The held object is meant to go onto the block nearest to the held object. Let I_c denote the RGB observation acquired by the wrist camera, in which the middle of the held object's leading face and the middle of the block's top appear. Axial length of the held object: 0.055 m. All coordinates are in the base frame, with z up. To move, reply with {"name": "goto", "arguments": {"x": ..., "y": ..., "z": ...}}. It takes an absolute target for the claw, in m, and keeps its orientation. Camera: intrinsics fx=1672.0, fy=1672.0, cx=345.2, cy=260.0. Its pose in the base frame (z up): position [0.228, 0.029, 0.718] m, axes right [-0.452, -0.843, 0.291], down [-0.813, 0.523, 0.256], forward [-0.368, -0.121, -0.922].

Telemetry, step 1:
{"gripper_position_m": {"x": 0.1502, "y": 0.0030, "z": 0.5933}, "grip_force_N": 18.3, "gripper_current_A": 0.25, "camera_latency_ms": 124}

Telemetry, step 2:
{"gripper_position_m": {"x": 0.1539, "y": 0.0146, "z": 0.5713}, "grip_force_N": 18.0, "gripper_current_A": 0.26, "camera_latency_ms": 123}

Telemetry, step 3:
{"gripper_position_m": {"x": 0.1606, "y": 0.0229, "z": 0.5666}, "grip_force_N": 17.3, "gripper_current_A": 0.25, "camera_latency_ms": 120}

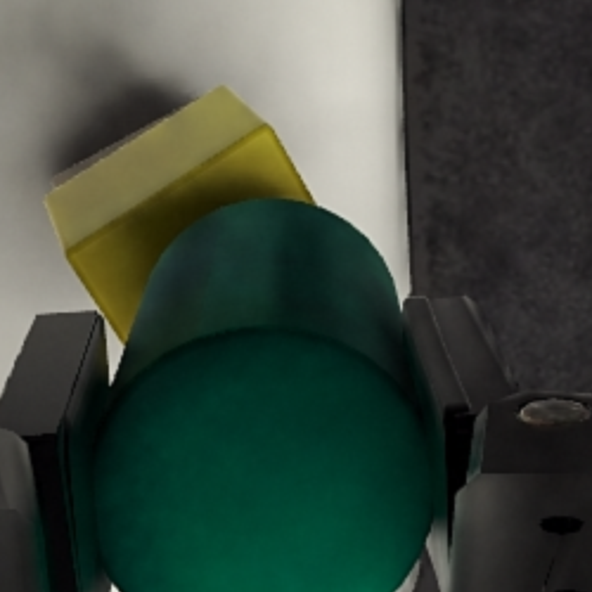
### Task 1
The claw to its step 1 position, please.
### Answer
{"name": "goto", "arguments": {"x": 0.1502, "y": 0.0030, "z": 0.5933}}
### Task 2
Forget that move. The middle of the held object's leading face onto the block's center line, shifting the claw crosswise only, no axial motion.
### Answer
{"name": "goto", "arguments": {"x": 0.1633, "y": 0.0244, "z": 0.5666}}
